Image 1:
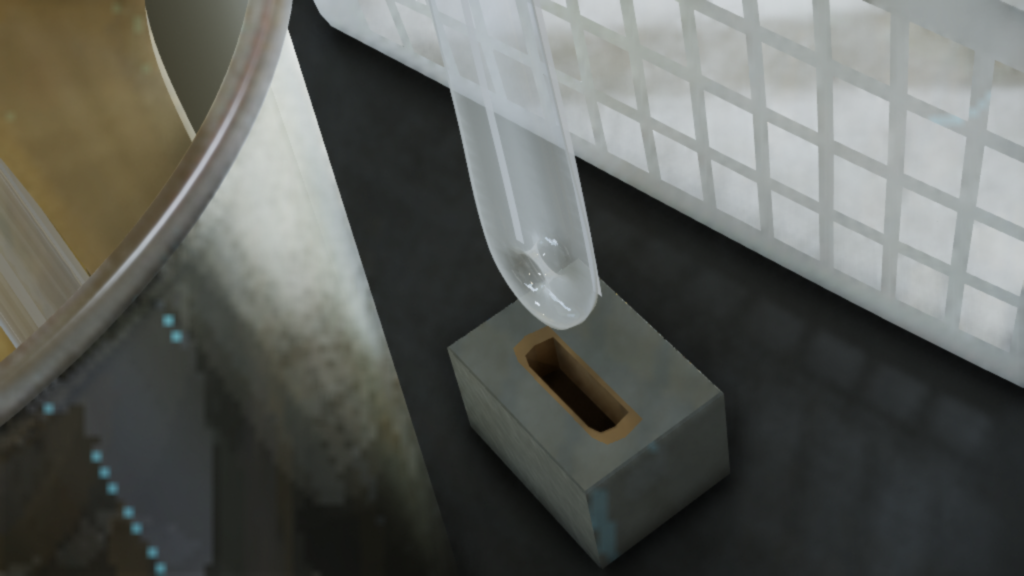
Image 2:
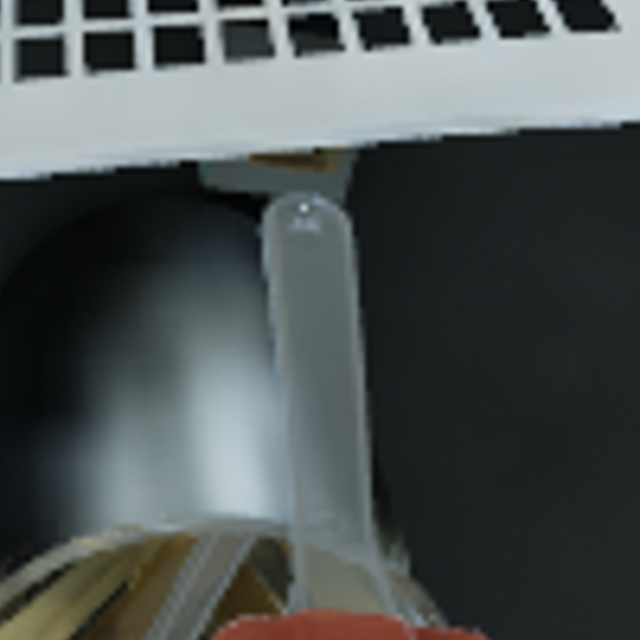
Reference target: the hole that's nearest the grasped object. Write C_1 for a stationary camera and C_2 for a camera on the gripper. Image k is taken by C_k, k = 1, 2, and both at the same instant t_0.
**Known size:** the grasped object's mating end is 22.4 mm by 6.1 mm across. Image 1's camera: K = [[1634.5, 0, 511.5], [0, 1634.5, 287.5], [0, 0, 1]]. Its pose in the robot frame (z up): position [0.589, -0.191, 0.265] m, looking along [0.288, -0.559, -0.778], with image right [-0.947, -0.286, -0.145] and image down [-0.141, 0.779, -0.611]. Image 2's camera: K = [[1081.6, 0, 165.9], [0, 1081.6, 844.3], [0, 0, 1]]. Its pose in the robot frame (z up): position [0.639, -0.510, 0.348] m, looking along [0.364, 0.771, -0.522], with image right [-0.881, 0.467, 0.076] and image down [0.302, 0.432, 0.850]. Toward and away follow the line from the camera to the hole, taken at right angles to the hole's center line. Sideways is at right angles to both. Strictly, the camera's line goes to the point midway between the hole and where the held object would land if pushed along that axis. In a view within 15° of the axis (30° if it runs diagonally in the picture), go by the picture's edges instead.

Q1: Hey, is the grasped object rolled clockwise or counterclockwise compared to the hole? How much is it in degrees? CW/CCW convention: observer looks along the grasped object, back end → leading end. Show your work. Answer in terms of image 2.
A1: Across its leading end, its midline runs from (283, 201) to (321, 203)
Matched to the hole, that would run from (283, 199) to (321, 205)
So it's rolled about 6° counterclockwise
Final answer: counterclockwise, 6°

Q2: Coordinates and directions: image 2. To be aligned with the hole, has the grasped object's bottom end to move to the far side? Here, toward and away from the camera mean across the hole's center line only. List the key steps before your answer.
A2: Image 2: leading end at (302, 202), hole at (291, 152)
Image 1: leading end at (551, 316), hole at (574, 384)
Let g be the gap along the axis, d the offset away from image 2's camera, and s the offset to the right in image 2
s ≈ -0.5 mm
In image 2 it looks 12.0 mm out along the axis: 0.46 g + 0.89 d = 12.0
In image 1 it looks 11.9 mm out along the axis: 0.58 g - 0.69 d - 0.44 s = 11.9
Solving: g = 22.4 mm, d = 1.9 mm
Final answer: no

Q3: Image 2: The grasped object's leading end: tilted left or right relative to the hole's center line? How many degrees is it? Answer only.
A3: right, 4°

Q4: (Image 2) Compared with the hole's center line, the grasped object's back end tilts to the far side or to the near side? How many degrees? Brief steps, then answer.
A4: If it were straight, the grasped object would be seen about 30° from end-on
It's seen about 24° from end-on
Its back end leans 30 - 24 = 6° to the near side, so its leading end points to the far side
Final answer: near side, 6°
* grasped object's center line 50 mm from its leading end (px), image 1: (501, 81)
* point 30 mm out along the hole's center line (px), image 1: (553, 281)
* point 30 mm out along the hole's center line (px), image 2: (306, 210)
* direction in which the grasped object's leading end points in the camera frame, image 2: [0.02, -0.81, 0.58]
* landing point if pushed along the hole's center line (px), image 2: (291, 159)
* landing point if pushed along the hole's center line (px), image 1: (567, 392)

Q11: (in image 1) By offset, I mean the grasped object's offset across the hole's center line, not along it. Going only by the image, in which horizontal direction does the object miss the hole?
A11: Leftward

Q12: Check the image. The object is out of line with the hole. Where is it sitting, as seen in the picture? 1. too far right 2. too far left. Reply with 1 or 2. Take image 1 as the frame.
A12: 2
